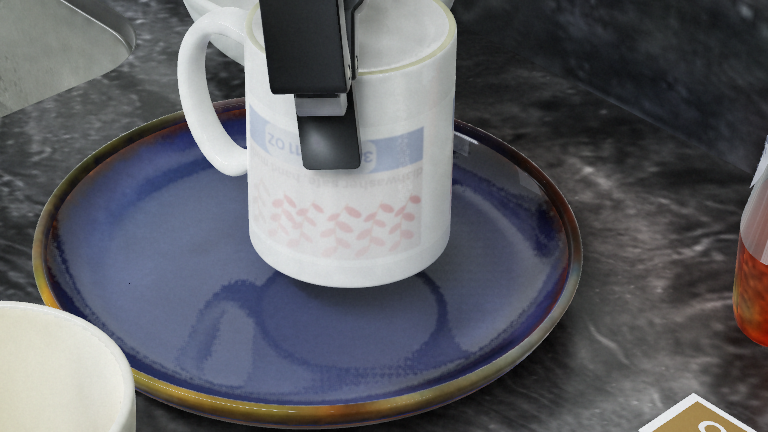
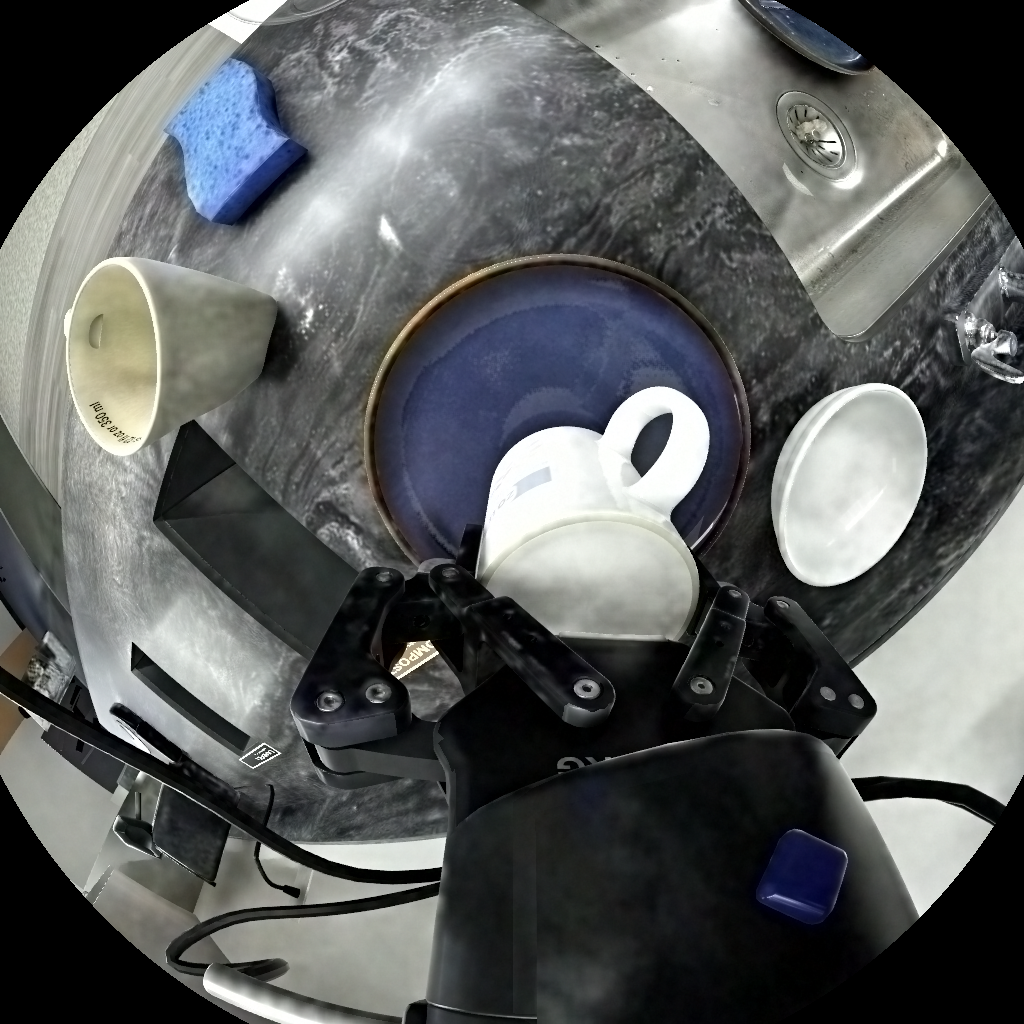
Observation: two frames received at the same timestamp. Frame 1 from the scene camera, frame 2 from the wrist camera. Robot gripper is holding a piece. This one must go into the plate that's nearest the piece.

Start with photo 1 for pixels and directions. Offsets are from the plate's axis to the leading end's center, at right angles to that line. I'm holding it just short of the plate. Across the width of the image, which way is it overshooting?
To the right.
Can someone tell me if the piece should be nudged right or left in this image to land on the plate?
It should be nudged left.
